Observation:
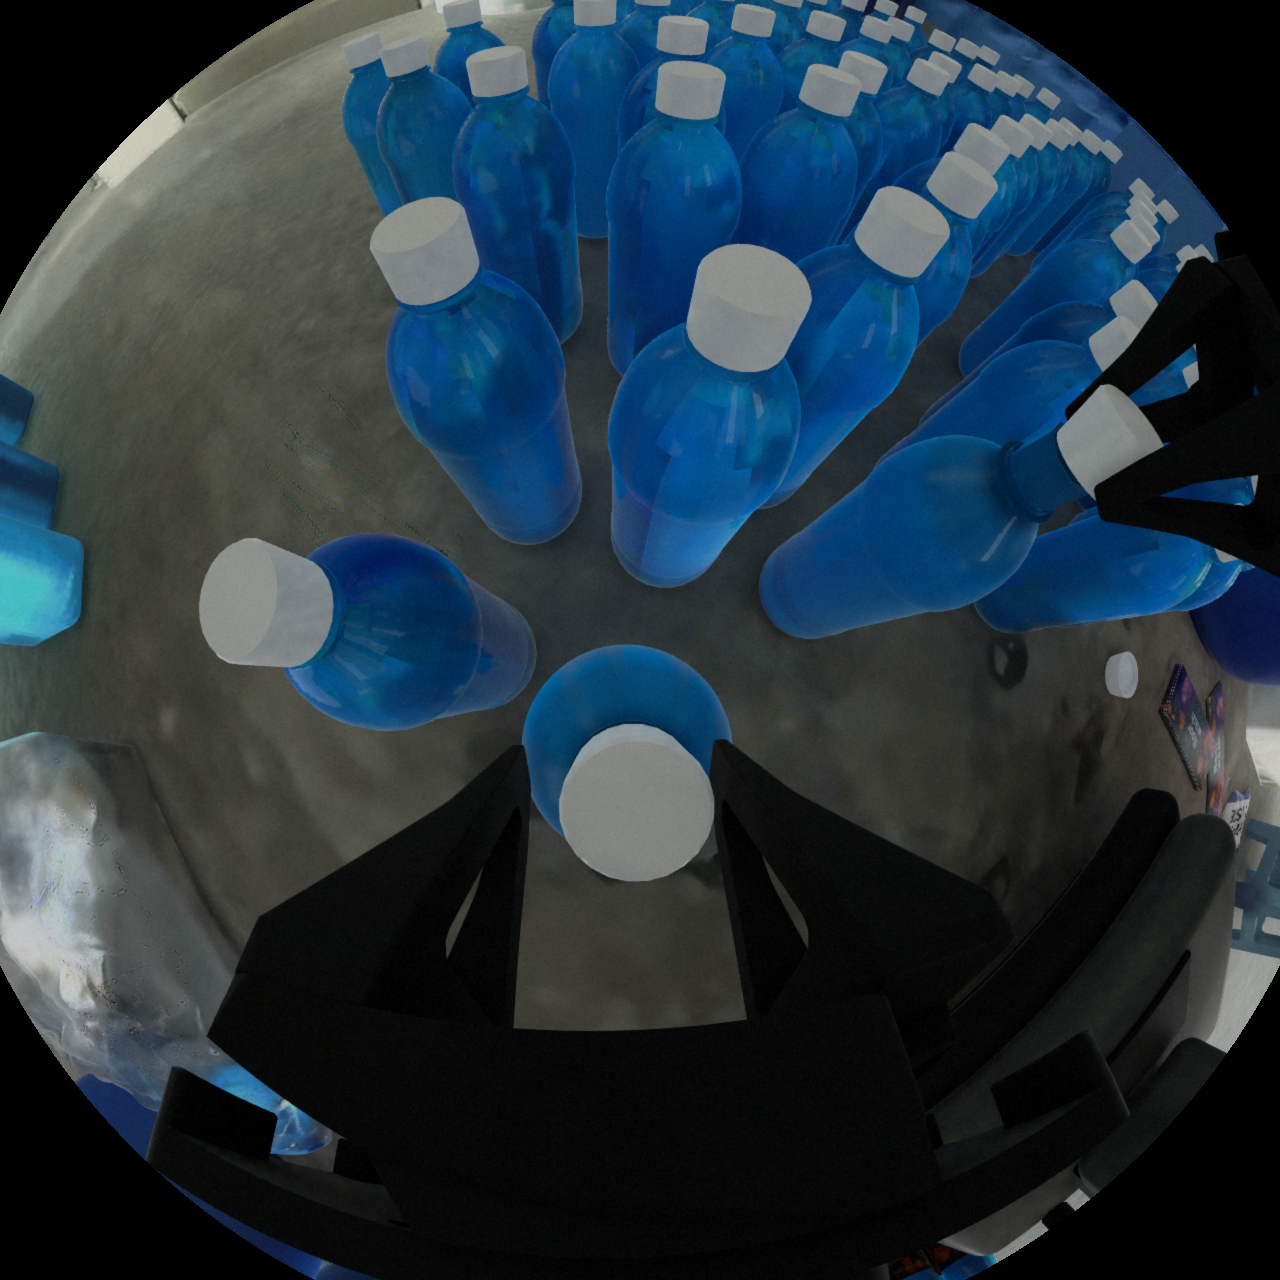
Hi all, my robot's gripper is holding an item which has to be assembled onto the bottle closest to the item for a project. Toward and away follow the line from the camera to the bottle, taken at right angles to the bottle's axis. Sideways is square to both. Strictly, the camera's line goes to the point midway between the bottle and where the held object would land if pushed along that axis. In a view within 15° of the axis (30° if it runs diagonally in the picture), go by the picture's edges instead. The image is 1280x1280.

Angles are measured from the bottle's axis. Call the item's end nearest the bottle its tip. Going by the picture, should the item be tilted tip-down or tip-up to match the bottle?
tip-up
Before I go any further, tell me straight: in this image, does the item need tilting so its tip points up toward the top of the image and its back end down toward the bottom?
Yes
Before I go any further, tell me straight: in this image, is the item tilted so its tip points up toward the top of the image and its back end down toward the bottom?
No
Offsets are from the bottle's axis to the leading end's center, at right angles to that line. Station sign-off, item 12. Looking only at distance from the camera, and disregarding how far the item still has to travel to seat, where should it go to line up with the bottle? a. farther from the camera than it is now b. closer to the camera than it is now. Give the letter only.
a
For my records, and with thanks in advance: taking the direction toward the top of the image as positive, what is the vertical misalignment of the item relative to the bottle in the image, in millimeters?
-5.2 mm
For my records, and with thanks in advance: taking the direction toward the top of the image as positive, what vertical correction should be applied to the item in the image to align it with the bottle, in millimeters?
+5.2 mm
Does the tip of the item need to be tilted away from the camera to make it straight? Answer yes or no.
yes
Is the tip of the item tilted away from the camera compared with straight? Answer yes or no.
no
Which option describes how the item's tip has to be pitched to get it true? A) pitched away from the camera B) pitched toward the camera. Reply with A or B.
A
